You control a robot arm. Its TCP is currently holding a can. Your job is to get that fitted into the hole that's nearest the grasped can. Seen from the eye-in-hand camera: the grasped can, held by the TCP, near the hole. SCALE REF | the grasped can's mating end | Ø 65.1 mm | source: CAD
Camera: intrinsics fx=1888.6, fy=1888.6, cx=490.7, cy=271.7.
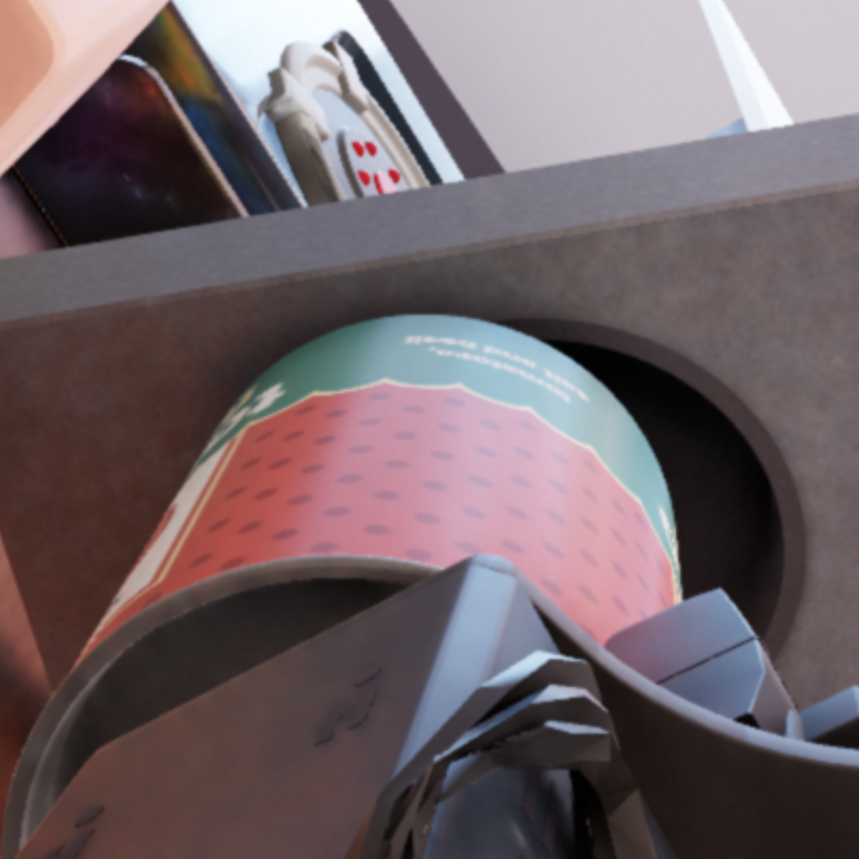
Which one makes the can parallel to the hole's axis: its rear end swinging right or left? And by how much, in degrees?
right, 2.4 degrees

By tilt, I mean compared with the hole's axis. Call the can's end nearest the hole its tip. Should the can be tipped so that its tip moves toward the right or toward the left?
Its tip should move toward the left.

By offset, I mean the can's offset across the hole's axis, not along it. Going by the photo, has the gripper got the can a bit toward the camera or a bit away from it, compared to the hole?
A bit toward the camera, 6 mm.

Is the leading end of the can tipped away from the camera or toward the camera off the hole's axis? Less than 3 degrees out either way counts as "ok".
away
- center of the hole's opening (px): (536, 563)
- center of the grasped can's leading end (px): (431, 547)
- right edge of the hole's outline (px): (783, 575)
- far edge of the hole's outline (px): (523, 765)
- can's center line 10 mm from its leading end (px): (424, 578)
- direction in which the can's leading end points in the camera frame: [0.06, -0.25, 0.97]
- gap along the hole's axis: 7 mm
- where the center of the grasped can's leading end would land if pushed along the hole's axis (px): (433, 521)
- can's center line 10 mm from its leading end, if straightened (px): (426, 588)
